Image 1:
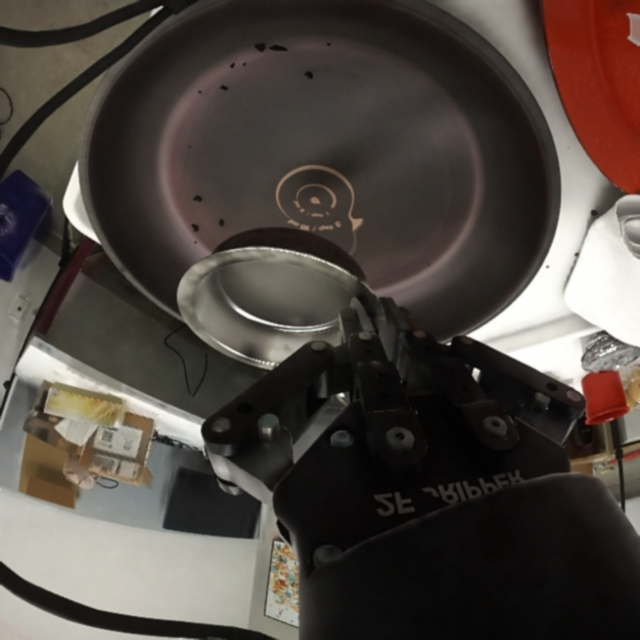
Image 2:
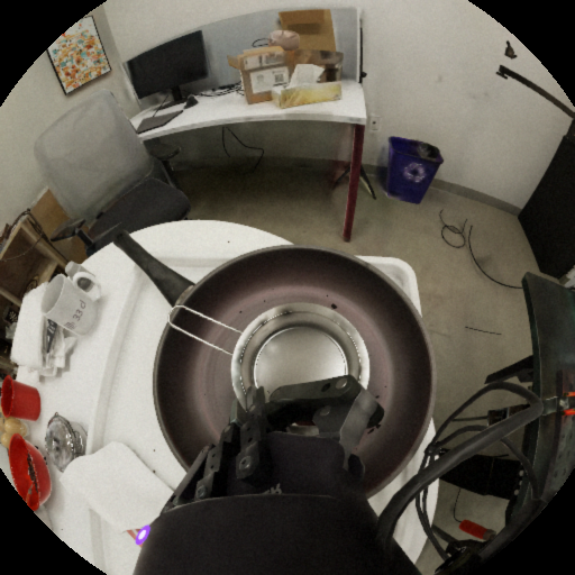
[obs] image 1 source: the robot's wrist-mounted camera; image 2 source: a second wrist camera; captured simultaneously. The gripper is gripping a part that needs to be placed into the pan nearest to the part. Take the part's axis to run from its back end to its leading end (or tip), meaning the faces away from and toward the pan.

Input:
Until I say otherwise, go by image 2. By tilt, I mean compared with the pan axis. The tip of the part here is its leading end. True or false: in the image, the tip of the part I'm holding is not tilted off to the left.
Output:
False
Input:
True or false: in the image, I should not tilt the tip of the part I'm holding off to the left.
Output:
True
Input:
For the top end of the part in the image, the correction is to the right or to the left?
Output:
left
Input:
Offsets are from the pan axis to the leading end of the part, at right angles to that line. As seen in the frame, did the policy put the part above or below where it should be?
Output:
Below
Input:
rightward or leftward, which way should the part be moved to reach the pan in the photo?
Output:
leftward
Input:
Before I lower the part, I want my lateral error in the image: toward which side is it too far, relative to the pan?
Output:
The right.
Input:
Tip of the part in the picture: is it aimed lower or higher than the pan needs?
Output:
higher
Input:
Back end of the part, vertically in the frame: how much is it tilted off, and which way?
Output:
3°, down
